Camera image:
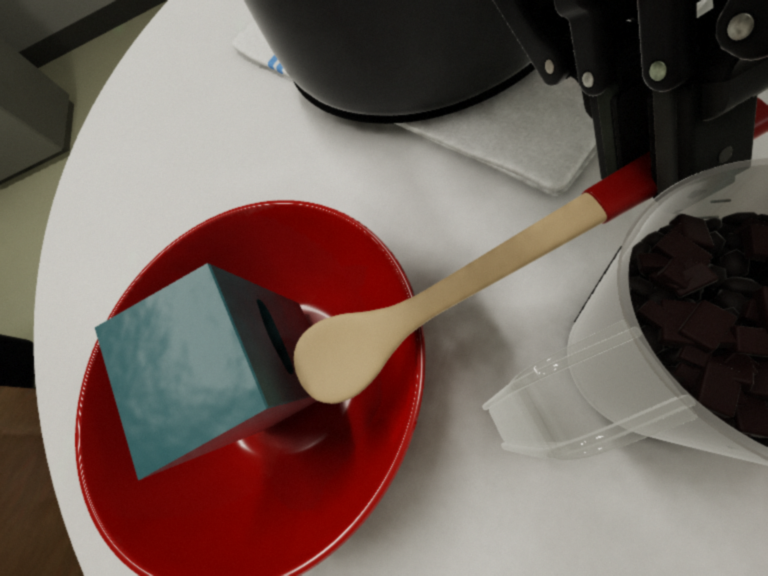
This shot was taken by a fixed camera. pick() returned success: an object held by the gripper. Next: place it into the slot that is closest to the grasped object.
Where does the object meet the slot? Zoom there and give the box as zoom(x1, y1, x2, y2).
zoom(250, 100, 700, 550)
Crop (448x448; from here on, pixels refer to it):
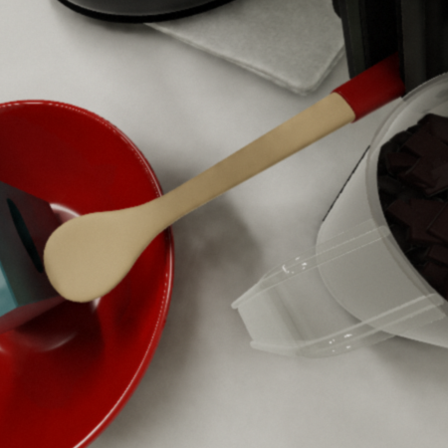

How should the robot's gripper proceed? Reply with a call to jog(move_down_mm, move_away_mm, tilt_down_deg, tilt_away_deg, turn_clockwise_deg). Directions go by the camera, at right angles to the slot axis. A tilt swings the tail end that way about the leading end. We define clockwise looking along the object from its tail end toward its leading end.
jog(-19.1, 15.6, 1, 1, 0)
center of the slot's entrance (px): (24, 234)
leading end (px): (49, 277)
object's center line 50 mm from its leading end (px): (170, 207)
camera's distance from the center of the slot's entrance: 14.6 cm
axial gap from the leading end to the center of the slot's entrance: 0.0064 m
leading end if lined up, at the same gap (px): (38, 226)
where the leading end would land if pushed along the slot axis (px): (34, 286)
